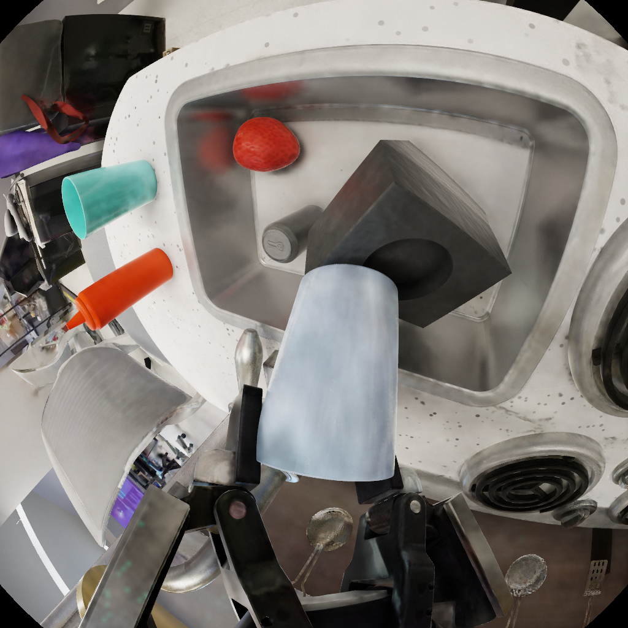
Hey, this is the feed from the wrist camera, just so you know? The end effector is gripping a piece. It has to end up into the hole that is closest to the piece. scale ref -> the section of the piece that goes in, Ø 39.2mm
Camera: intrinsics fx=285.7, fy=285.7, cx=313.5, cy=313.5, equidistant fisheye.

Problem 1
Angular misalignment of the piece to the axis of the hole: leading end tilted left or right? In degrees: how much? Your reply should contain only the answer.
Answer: 8 deg right
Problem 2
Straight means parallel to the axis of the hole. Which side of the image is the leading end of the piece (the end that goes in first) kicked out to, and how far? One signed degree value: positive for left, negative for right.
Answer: -8°
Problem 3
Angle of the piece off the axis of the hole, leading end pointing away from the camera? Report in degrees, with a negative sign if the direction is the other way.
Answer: -8
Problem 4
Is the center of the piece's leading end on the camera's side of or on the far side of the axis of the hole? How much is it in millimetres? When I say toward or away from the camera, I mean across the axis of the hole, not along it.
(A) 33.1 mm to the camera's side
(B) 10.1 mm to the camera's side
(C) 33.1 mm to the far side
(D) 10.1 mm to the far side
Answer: B
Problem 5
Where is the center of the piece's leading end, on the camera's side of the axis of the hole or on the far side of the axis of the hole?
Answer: camera's side
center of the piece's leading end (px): [349, 289]
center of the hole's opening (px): [407, 273]
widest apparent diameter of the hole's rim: 93 px
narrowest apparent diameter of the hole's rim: 60 px
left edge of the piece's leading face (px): [302, 288]
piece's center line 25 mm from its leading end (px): [341, 352]
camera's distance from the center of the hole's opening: 12.6 cm
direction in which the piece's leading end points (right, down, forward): [0.15, -0.92, 0.37]
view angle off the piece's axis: 62 deg
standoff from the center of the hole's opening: 13.1 mm
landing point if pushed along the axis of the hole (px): [348, 264]
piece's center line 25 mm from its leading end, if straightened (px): [350, 348]
